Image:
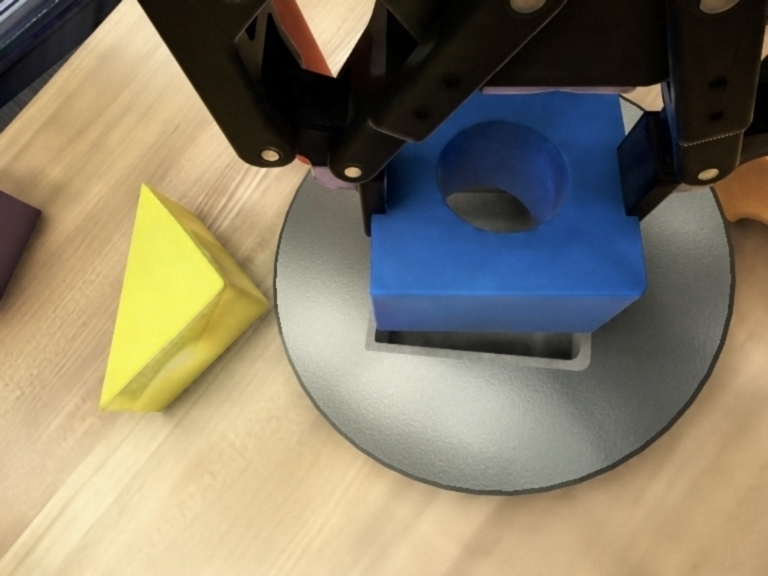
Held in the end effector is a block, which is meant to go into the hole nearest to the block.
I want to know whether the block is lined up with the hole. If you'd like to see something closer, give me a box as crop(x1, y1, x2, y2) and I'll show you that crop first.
crop(240, 60, 670, 490)
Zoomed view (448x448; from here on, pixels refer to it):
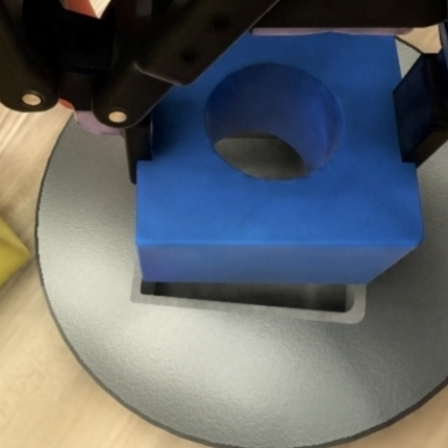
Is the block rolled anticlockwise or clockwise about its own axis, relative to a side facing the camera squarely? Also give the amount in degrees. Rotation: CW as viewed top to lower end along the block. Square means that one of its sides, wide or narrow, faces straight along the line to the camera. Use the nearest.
Anticlockwise, 20 degrees
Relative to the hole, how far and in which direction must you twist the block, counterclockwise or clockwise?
Twist it 7° clockwise.
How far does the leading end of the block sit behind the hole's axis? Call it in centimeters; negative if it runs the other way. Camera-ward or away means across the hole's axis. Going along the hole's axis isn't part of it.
+0.34
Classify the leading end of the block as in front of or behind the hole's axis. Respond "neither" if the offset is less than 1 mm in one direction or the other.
Behind
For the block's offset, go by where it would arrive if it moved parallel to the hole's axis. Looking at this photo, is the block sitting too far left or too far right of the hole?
It's sitting too far right.
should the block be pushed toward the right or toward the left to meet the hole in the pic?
toward the left
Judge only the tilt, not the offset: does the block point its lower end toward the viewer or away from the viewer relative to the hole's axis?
Toward
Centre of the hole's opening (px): (249, 203)
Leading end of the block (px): (252, 178)
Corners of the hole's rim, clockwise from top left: (163, 112), (360, 111), (355, 314), (139, 294)
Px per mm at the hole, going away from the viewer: 2.5
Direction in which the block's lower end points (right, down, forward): [0.04, 0.33, 0.94]
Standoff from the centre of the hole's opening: 1.53 cm
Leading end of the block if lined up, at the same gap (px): (248, 188)
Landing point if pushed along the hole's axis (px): (253, 194)
